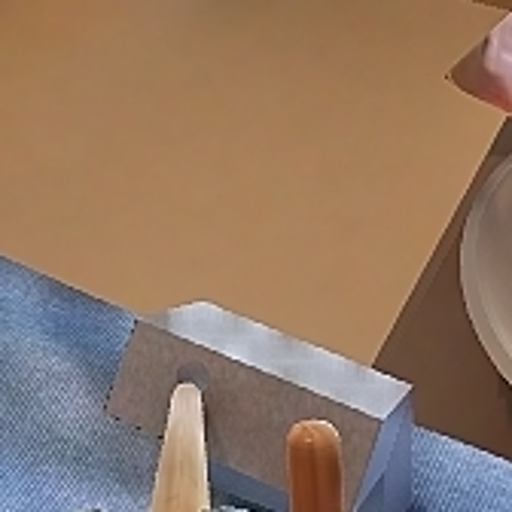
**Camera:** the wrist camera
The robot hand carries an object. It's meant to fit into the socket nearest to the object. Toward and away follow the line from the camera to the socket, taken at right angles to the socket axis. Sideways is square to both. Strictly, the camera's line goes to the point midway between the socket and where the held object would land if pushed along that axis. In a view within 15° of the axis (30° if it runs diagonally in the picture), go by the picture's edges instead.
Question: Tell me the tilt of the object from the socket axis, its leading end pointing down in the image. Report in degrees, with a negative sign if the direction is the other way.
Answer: -6
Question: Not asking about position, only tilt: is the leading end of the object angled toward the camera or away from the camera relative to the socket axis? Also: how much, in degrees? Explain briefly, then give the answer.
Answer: Leading end at (186,397)
50 mm back along its center line: (184,433)
If it were straight, that would be at (115,431)
The difference has a component of 61.4 px toward the camera
At about 5.78 px/mm, that's 61.4 / 5.78 = 10.6 mm
Its rear end leans asin(10.6 / 50) = 12° that way, so its leading end points away from the camera
So: away, 12 degrees
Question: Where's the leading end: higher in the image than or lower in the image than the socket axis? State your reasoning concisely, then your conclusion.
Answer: Leading end at (186,397), socket at (192,377)
Gap along the axis ≈ 3.2 mm
Pushed straight in, it lands at (190,395)
Its miss has a component of 15.7 px down in the image
Scale that way ≈ 5.1 px/mm
Offset = 15.7 / 5.1 = 3.1 mm
So: lower
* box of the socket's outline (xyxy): [176, 359, 209, 394]
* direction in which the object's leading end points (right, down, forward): [-0.01, 0.18, 0.98]
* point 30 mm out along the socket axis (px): (154,393)
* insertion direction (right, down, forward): [0.22, 0.18, 0.96]
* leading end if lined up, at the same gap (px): (189,378)
